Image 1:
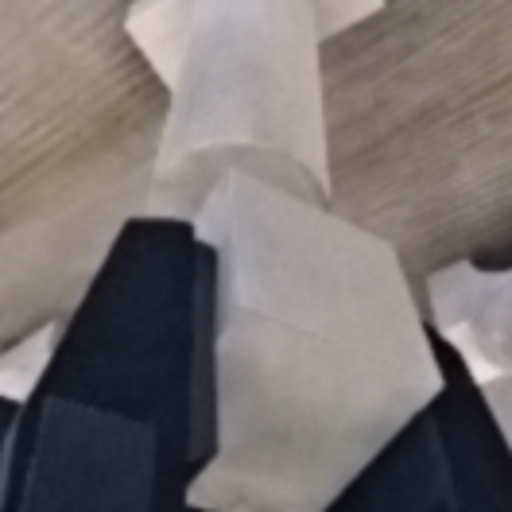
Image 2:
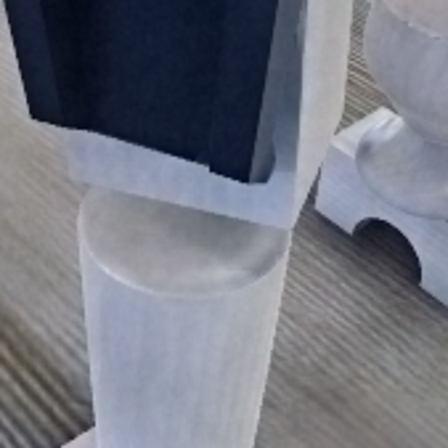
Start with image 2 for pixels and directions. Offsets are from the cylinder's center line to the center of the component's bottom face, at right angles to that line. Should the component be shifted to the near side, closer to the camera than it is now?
Yes
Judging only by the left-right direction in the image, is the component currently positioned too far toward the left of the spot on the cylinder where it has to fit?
No
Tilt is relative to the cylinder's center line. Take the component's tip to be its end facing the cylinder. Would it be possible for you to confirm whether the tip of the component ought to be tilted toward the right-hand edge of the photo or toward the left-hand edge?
It ought to be tilted toward the left-hand edge.
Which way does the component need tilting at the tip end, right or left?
Left
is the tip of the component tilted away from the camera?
no
